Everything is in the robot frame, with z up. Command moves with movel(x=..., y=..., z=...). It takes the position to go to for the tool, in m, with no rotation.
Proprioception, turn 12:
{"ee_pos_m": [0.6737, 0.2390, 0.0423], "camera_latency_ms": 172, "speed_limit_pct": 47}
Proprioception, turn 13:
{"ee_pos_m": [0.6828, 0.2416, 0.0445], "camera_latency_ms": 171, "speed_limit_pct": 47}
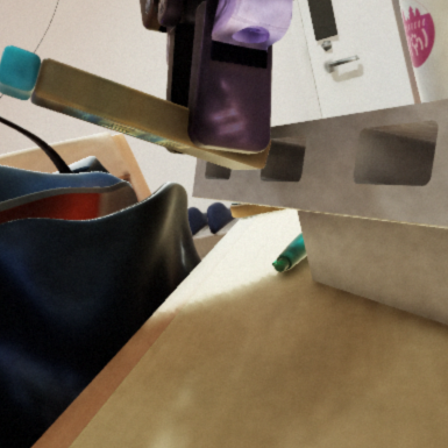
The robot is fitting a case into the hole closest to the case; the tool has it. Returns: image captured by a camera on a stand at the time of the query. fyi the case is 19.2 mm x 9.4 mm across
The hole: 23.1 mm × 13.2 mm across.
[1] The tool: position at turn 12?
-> [0.6737, 0.2390, 0.0423]
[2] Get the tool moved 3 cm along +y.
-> movel(x=0.6828, y=0.2716, z=0.0445)
